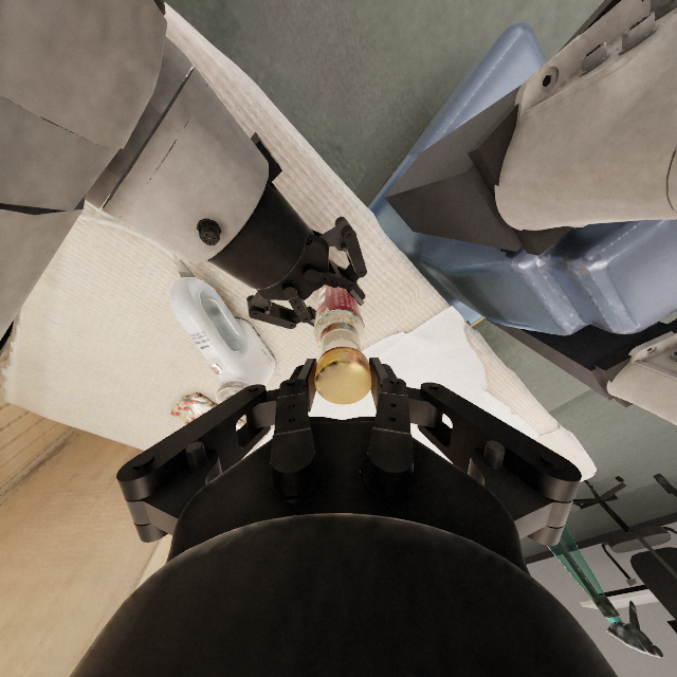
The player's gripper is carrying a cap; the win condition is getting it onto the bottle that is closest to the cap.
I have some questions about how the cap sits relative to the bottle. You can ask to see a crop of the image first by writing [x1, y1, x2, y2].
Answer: [260, 310, 370, 420]
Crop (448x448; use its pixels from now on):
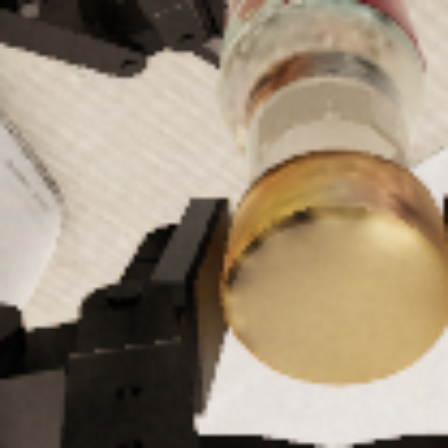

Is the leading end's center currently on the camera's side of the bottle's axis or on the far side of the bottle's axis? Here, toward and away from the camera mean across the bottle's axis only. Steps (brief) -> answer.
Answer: Leading end at [337, 239], bottle at [329, 182]
Gap along the axis ≈ 23.4 mm
Pushed straight on, it lands at [330, 169]
Its miss has a component of 12.5 px towards the camera
Scale that way ≈ 3.84 px/mm
Offset = 12.5 / 3.84 = 3.3 mm
Final answer: Camera's side

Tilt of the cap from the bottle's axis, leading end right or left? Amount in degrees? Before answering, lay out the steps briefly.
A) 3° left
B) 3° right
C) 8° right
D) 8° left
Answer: Leading end at [337, 239]
10 mm back along its center line: [337, 273]
If it were straight, that would be at [341, 274]
The difference has a component of 3.4 px left
At about 5.58 px/mm, that's 3.4 / 5.58 = 0.6 mm
Its tail end leans asin(0.6 / 10) = 3° that way, so its leading end points right
Final answer: B

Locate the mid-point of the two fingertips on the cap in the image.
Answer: [336, 257]
